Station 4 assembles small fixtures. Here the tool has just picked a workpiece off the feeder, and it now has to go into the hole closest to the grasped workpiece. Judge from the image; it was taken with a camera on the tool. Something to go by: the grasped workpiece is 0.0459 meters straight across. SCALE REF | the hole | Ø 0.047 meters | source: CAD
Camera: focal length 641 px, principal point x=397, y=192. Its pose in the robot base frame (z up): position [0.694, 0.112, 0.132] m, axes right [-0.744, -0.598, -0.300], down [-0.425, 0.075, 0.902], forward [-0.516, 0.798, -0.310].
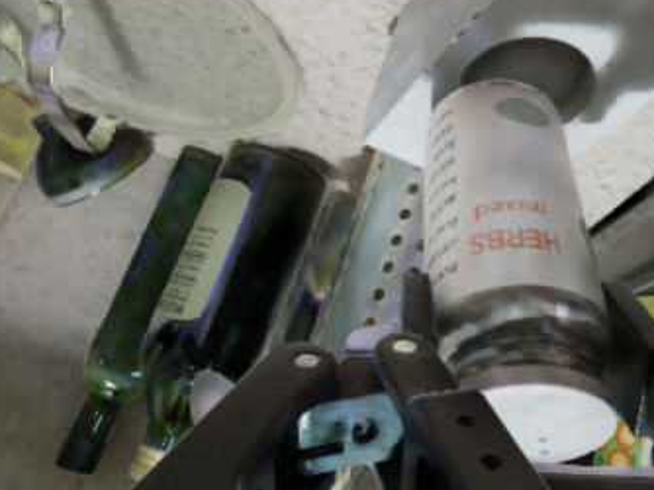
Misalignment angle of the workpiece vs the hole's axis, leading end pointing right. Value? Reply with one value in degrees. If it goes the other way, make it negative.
-2

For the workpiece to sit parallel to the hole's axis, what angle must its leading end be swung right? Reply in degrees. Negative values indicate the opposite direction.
2

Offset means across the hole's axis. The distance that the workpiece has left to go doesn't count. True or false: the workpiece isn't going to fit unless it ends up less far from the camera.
True

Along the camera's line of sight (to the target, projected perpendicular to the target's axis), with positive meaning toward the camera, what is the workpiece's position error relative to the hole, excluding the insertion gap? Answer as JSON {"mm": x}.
{"mm": -3.1}

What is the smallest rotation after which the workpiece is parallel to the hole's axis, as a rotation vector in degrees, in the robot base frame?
[-7, -5, -2]

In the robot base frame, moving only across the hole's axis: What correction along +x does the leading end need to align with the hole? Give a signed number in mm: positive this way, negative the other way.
-5.1

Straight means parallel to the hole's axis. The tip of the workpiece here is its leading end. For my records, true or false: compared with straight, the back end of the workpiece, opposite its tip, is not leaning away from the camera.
True

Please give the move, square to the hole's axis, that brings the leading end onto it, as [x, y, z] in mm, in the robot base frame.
[-5.1, -10.9, -4.7]

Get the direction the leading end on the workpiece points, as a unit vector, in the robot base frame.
[-0.09, 0.49, -0.87]
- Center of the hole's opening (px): x=526, y=90
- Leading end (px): x=492, y=130
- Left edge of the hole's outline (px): x=458, y=98
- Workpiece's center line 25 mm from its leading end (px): x=497, y=181
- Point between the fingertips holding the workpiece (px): x=507, y=305
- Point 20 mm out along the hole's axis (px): x=530, y=134
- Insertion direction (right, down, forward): [0.04, -0.80, 0.60]
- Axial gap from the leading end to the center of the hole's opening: 13.8 mm
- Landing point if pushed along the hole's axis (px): x=490, y=101
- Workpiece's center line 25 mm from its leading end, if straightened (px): x=495, y=188
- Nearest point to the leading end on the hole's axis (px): x=529, y=120
